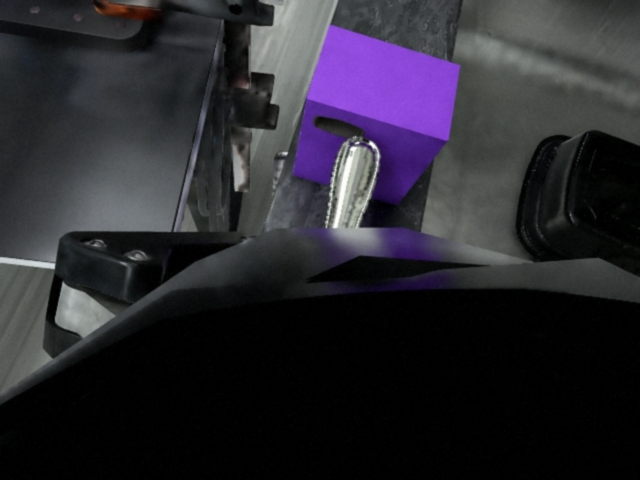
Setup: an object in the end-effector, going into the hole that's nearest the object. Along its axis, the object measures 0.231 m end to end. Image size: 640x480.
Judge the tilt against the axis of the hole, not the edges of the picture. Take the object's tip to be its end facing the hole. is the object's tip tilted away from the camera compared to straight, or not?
no
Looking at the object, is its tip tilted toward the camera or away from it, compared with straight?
toward
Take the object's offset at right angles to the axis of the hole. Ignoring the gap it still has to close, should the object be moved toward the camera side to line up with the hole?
Yes
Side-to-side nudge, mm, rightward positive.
-12.0 mm
